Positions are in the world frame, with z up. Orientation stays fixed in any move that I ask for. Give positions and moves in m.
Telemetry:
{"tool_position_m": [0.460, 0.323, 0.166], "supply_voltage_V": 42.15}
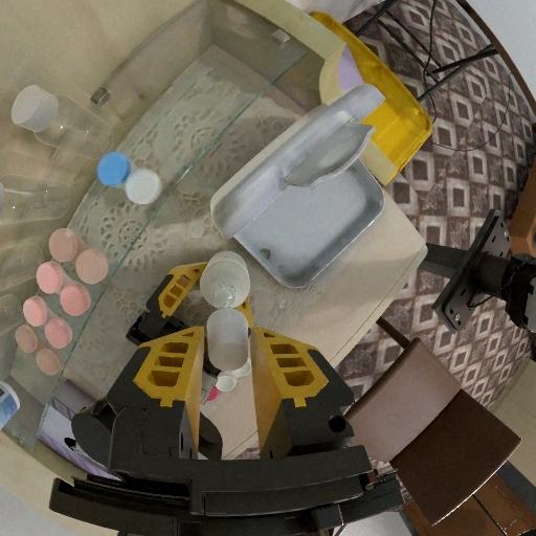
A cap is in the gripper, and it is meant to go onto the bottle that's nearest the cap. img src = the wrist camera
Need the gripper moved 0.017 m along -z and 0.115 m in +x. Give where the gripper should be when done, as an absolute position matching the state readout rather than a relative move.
[0.575, 0.323, 0.149]
